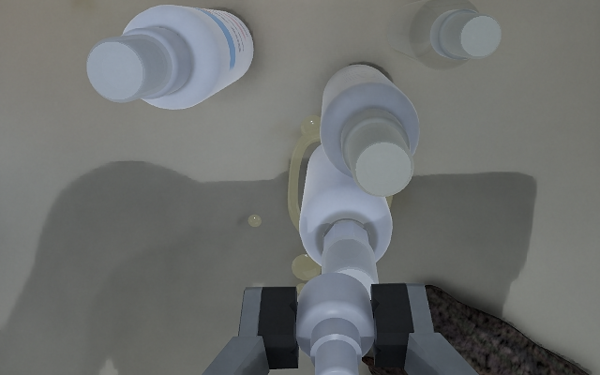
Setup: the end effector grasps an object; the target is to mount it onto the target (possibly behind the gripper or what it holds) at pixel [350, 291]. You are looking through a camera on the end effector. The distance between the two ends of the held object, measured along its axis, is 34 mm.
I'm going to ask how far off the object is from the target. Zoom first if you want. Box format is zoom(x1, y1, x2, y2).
zoom(260, 215, 420, 375)
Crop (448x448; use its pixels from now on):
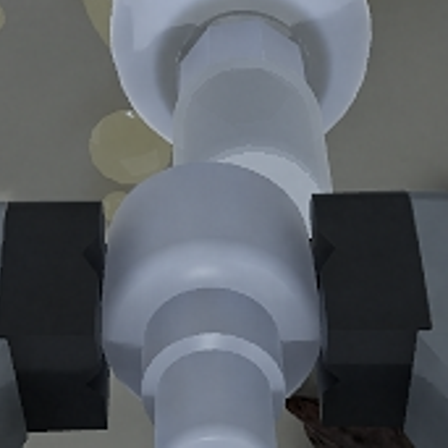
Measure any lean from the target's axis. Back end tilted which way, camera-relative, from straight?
Away from the camera.
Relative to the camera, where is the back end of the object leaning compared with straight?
Away from the camera
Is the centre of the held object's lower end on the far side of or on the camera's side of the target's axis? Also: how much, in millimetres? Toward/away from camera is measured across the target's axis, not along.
2.9 mm to the far side
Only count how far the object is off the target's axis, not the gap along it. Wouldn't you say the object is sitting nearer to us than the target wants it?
No
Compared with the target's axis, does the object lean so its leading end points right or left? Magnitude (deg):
1 deg left
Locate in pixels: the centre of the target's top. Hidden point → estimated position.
(254, 215)
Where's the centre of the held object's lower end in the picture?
(207, 250)
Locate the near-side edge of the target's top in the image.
(251, 147)
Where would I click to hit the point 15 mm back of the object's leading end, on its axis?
(211, 338)
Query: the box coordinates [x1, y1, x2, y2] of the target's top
[179, 148, 329, 280]
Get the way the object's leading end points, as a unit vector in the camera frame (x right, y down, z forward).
[0.04, -0.36, 0.93]
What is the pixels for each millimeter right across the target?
9.3
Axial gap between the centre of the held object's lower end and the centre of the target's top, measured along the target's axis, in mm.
1.9 mm
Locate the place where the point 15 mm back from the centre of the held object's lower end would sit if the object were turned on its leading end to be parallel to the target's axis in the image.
(209, 332)
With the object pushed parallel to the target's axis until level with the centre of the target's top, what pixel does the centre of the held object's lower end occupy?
(207, 240)
